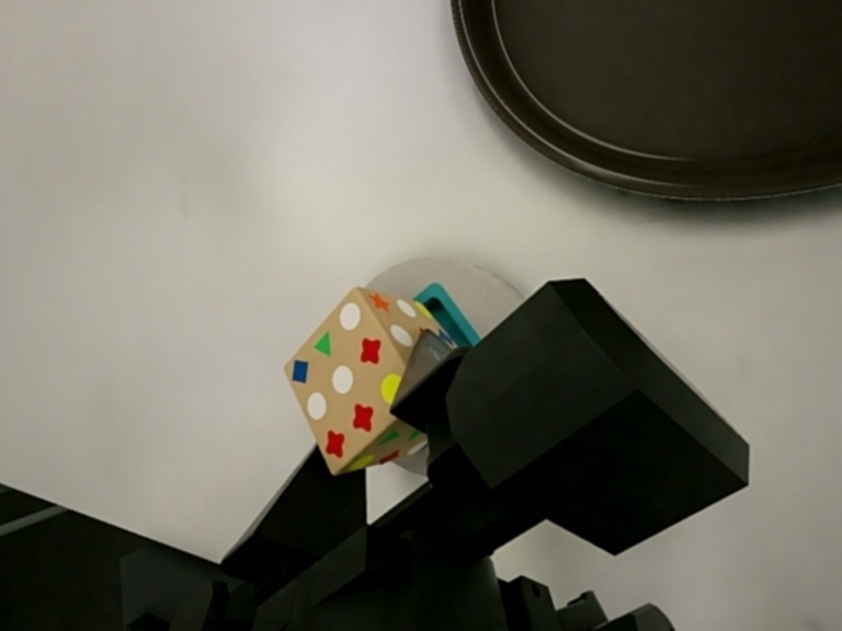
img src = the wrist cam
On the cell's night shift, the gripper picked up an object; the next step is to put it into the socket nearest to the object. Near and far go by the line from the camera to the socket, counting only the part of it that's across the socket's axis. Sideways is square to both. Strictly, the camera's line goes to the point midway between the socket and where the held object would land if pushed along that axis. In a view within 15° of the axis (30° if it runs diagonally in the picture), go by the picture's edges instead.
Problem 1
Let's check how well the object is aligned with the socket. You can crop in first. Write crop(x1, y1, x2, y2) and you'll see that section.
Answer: crop(280, 270, 560, 550)
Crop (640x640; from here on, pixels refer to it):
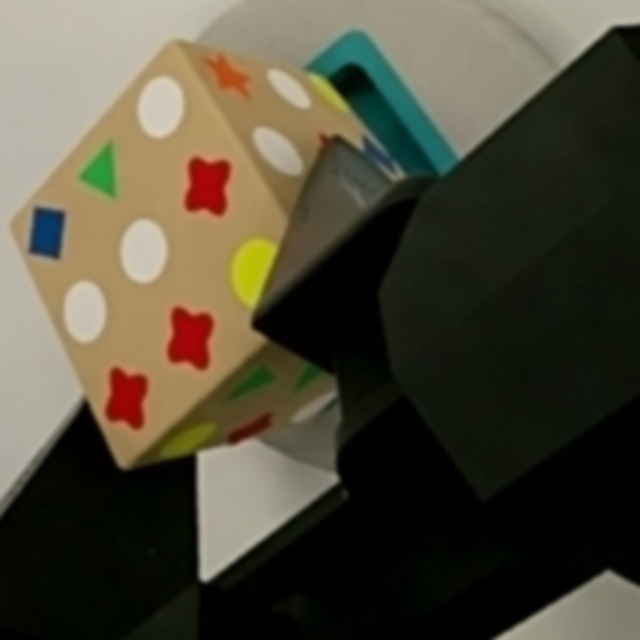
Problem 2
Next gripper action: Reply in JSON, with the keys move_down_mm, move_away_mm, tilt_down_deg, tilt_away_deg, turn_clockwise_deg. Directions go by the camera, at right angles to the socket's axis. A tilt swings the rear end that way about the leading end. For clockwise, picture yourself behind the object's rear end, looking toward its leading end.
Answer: {"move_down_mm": -3.5, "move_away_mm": 0.1, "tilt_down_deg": 10, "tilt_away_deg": -3, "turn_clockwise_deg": 8}
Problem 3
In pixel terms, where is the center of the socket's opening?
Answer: (334, 225)
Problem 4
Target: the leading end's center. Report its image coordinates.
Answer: (318, 246)
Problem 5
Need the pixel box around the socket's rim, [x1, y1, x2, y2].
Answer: [191, 51, 503, 392]
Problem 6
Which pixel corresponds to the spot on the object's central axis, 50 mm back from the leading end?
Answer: (168, 251)
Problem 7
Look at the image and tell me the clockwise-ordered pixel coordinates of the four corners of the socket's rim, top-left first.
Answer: (191, 195), (351, 51), (503, 259), (318, 392)
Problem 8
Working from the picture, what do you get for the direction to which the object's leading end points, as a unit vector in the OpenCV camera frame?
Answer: [0.55, 0.11, 0.83]
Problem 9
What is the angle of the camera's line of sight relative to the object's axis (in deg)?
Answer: 33°
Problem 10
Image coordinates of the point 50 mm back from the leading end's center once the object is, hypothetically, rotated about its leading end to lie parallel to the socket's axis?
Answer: (192, 293)
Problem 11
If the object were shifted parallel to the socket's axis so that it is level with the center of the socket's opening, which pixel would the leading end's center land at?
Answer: (339, 238)
